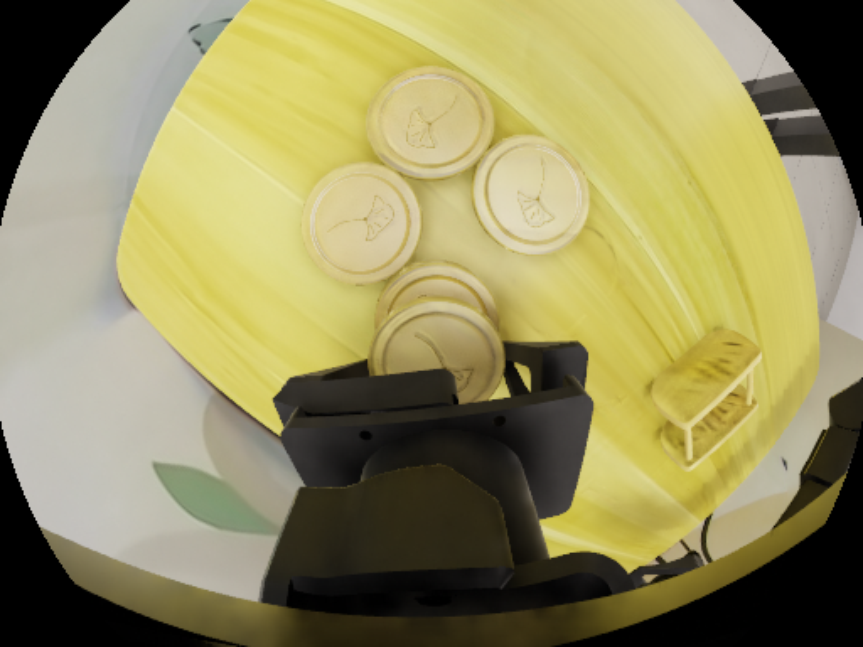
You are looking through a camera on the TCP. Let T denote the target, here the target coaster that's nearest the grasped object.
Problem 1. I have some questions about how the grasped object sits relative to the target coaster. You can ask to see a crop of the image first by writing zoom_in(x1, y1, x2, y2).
zoom_in(280, 220, 530, 470)
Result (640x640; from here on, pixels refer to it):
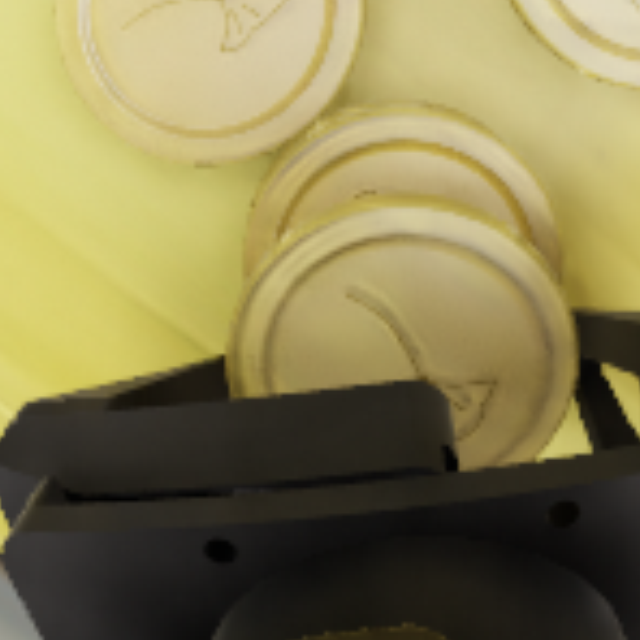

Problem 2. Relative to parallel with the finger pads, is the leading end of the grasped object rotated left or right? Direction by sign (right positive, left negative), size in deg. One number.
0

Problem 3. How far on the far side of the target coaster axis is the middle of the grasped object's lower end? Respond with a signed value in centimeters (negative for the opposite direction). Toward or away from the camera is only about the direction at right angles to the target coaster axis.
+1.55

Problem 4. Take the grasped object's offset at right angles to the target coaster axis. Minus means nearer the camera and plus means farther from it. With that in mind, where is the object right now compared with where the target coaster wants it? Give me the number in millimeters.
+15.5 mm

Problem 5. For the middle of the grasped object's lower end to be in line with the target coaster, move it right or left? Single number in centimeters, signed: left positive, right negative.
-0.04

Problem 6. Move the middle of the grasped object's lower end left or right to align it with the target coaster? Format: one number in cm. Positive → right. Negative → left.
+0.04
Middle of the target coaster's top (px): (403, 272)
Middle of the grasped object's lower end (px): (402, 357)
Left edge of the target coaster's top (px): (240, 274)
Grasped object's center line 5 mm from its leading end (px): (402, 367)
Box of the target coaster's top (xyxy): [241, 111, 564, 414]
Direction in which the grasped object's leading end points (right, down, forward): [0.00, -0.34, 0.94]

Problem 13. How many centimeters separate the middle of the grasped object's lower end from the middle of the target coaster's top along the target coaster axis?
Can't tell exactly at this size: about 0.70 to 2.70 cm. A closer look would settle it.
